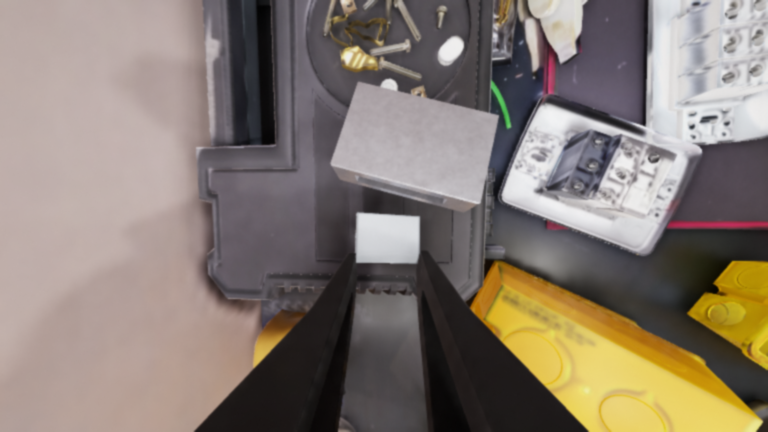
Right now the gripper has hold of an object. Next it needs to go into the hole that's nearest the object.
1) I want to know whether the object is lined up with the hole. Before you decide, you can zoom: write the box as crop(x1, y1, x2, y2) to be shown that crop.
crop(270, 110, 470, 310)
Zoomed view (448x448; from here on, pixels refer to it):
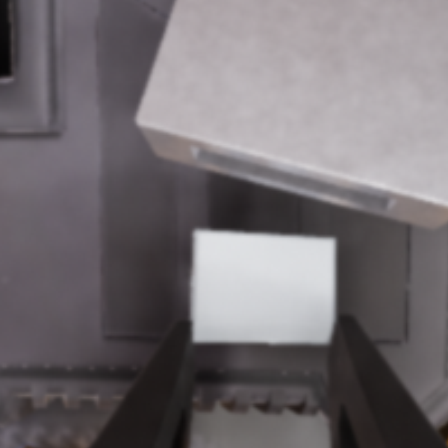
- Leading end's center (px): (266, 235)
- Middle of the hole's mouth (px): (291, 179)
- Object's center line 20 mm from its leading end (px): (263, 341)
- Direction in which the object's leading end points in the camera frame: [0.03, -0.99, 0.14]
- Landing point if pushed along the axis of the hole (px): (274, 207)
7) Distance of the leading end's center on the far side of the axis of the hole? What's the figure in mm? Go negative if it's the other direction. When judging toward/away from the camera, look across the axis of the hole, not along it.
21
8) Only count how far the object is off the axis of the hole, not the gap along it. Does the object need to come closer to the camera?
Yes.
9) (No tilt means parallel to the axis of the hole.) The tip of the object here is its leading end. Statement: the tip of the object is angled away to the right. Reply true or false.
false
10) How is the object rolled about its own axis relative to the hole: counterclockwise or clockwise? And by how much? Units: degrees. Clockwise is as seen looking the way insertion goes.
Clockwise, 14 degrees
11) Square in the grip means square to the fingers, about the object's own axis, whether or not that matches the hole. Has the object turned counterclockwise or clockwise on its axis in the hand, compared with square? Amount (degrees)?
Clockwise, 13 degrees
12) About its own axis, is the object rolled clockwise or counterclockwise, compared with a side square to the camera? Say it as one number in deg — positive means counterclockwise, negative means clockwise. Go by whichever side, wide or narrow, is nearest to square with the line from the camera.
-14
